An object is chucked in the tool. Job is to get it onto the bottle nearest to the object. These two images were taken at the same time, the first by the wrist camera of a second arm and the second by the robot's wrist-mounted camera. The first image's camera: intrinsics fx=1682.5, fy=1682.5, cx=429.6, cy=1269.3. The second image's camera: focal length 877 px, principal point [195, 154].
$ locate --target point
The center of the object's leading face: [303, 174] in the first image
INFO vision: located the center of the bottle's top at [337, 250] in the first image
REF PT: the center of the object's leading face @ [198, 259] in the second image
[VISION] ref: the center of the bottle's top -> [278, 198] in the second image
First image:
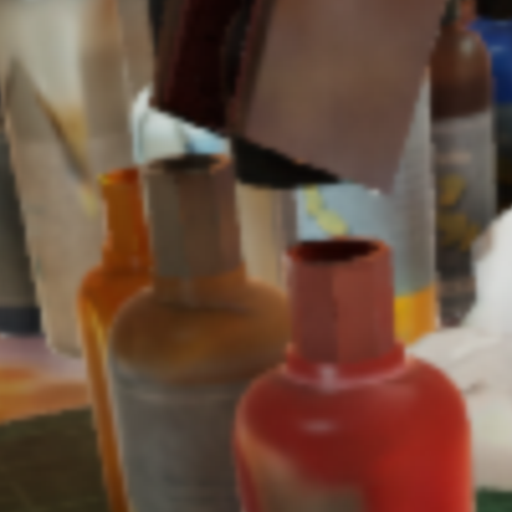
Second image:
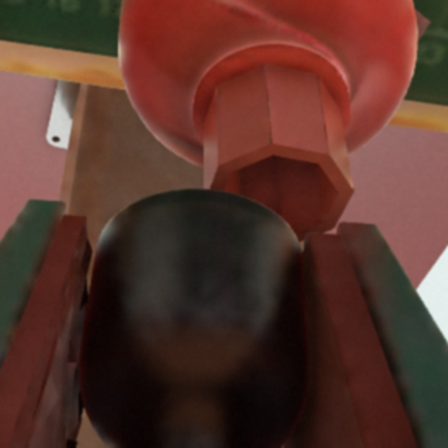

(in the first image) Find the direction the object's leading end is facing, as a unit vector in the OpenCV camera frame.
[0.05, 0.73, 0.68]
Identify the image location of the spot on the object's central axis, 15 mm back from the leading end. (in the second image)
[192, 402]
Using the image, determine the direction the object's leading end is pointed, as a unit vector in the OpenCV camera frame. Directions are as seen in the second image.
[0.04, -0.67, 0.74]
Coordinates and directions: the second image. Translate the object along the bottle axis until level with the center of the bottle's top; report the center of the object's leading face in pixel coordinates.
[199, 198]
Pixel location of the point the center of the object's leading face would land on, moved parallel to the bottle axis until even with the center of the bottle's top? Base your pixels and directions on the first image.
[308, 239]
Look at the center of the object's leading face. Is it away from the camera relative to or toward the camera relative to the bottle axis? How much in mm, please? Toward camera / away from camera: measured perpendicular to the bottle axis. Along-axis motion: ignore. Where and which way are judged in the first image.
away, 6.8 mm
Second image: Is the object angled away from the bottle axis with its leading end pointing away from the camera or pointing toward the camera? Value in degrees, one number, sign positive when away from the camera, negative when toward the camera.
1
